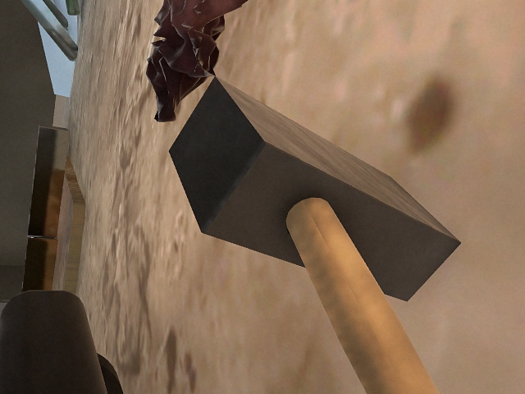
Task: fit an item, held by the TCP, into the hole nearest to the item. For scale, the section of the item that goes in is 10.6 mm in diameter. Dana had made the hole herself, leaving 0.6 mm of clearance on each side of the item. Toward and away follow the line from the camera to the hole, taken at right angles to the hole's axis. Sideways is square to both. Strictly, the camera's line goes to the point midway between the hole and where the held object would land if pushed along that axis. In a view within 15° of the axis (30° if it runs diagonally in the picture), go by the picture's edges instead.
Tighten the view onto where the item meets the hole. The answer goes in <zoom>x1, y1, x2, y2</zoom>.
<zoom>230, 110, 470, 350</zoom>
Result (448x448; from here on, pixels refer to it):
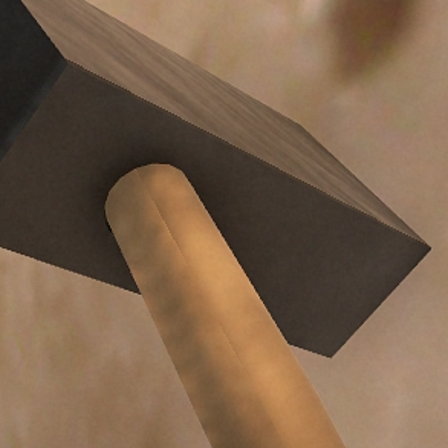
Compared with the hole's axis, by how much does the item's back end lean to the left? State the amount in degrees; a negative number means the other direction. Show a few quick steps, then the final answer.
Leading end at (147, 200)
30 mm back along its center line: (253, 398)
If it were straight, that would be at (282, 387)
The difference has a component of 29.8 px to the left
At about 10.78 px/mm, that's 29.8 / 10.78 = 2.8 mm
Its back end leans asin(2.8 / 30) = 5° that way, so its leading end points to the right
Final answer: +5
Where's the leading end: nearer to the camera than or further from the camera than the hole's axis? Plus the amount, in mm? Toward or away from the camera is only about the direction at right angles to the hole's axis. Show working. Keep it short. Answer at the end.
Leading end at (147, 200), hole at (148, 205)
Gap along the axis ≈ 2.4 mm
Pushed straight in, it lands at (139, 188)
Its miss has a component of 18.9 px nearer to the camera
Scale that way ≈ 5.8 px/mm
Offset = 18.9 / 5.8 = 3.3 mm
Final answer: 3.3 mm nearer
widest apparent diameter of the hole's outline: 96 px
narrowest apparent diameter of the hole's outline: 67 px
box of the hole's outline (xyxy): [104, 165, 191, 243]
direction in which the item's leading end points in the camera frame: [-0.25, -0.58, 0.78]
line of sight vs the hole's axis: 46°
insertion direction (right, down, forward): [-0.34, -0.55, 0.76]
